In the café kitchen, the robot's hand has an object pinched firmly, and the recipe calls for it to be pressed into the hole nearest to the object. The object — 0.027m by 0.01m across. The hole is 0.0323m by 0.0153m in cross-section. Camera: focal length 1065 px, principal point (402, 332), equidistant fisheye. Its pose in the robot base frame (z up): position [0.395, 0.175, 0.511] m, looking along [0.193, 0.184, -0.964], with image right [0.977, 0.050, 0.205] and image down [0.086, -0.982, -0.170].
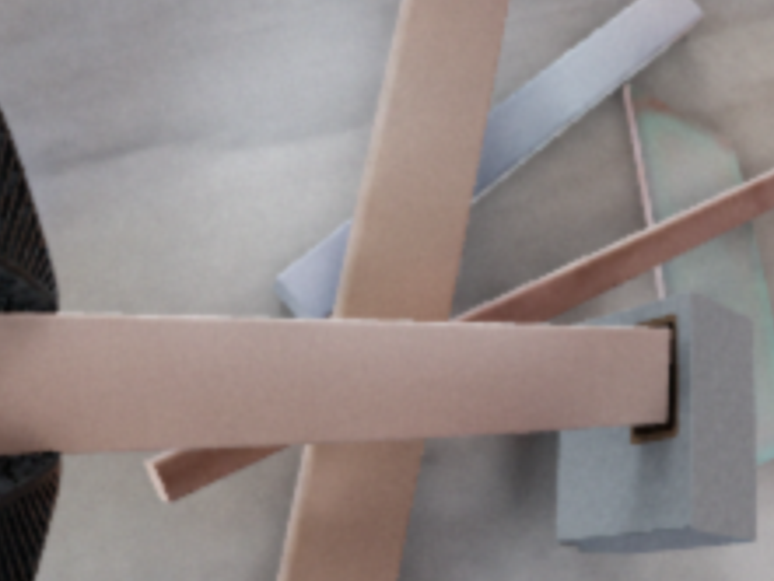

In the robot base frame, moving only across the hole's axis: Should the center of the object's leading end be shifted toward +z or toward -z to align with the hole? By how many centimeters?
0.30 cm -z
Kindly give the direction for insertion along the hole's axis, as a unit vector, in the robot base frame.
[0.89, -0.10, -0.44]
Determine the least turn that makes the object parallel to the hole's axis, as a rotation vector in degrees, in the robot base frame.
[-6, 3, -12]
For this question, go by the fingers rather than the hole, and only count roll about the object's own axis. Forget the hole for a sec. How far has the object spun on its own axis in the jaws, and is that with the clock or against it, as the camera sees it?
5.2 degrees with the clock
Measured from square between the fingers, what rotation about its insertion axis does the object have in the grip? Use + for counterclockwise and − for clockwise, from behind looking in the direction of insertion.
-5.2°
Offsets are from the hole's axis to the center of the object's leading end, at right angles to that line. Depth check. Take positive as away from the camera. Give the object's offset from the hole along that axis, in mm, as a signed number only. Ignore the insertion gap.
-3.1
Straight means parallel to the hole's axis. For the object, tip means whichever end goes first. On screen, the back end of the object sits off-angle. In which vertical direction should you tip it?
Up
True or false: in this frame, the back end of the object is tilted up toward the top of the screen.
False
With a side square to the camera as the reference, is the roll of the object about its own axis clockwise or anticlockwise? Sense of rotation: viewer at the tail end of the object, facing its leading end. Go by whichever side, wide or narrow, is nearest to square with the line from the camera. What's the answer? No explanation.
clockwise
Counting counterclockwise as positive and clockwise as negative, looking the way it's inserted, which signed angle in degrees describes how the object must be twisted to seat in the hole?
14.4°
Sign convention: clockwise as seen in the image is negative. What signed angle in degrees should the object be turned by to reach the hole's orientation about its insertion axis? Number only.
14.4
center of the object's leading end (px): (655, 375)
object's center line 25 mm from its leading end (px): (595, 376)
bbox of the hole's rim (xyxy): [633, 320, 675, 437]
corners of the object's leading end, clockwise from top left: (644, 327), (670, 328), (666, 423), (640, 420)
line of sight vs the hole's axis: 41.2°
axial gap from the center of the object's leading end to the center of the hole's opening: 0.35 cm
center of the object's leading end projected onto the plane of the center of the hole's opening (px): (663, 377)
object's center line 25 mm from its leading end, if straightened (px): (598, 354)
